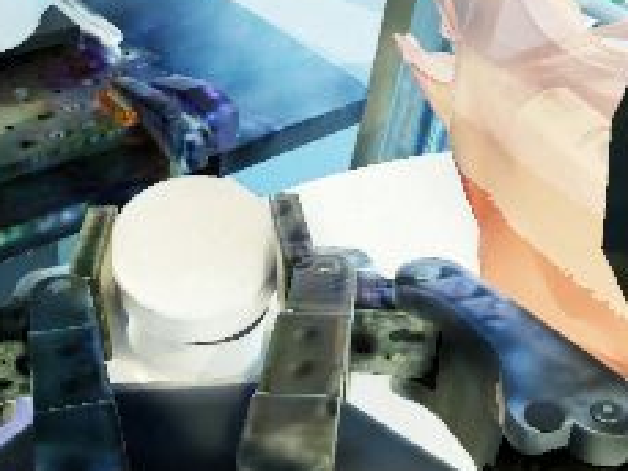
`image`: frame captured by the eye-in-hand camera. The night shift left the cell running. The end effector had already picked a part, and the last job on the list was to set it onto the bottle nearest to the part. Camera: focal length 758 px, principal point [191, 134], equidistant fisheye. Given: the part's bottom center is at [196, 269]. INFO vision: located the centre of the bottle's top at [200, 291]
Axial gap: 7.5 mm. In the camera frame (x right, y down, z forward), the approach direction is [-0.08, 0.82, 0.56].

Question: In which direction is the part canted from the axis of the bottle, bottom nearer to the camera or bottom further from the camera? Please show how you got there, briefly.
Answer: Bottom at [196, 269]
10 mm back along its center line: [193, 247]
If it were straight, that would be at [199, 239]
The difference has a component of 7.3 px nearer to the camera
At about 2.91 px/mm, that's 7.3 / 2.91 = 2.5 mm
Its tail end leans asin(2.5 / 10) = 14° that way, so its bottom points further from the camera
Final answer: further
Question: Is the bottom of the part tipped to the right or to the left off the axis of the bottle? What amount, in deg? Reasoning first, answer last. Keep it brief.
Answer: Bottom at [196, 269]
10 mm back along its center line: [193, 247]
If it were straight, that would be at [199, 239]
The difference has a component of 5.1 px to the left
At about 4.32 px/mm, that's 5.1 / 4.32 = 1.2 mm
Its tail end leans asin(1.2 / 10) = 7° that way, so its bottom points to the right
Final answer: 7 degrees right
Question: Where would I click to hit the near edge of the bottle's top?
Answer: [193, 344]
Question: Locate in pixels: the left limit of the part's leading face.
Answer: [115, 264]
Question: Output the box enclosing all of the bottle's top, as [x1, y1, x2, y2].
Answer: [129, 244, 269, 345]
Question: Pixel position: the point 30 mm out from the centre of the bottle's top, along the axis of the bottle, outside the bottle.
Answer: [211, 198]
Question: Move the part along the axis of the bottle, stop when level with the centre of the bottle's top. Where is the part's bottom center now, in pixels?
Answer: [193, 290]
